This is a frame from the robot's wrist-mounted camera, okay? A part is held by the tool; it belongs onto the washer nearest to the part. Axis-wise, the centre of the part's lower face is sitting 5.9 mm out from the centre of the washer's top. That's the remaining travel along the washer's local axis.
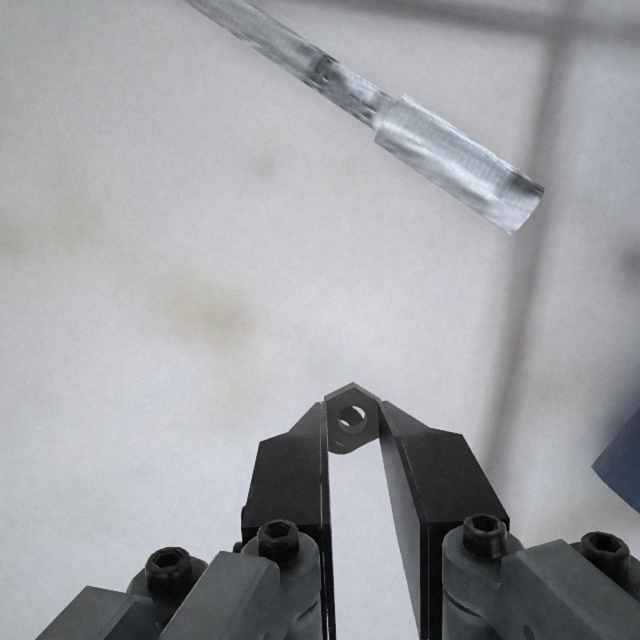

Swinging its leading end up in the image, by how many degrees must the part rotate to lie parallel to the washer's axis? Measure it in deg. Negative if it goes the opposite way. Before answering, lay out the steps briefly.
Leading end at (351, 412)
10 mm back along its center line: (353, 425)
If it were straight, that would be at (352, 418)
The difference has a component of 7.3 px down in the image
At about 4.34 px/mm, that's 7.3 / 4.34 = 1.7 mm
Its back end leans asin(1.7 / 10) = 10° that way, so its leading end points up in the image
=> -10
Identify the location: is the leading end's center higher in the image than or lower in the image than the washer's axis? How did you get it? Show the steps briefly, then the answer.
Leading end at (351, 412), washer at (340, 430)
Gap along the axis ≈ 5.9 mm
Pushed straight on, it lands at (350, 408)
Its miss has a component of 21.2 px up in the image
Scale that way ≈ 3.86 px/mm
Offset = 21.2 / 3.86 = 5.5 mm
=> higher
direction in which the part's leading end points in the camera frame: [0.00, -0.15, 0.99]
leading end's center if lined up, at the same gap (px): (341, 434)
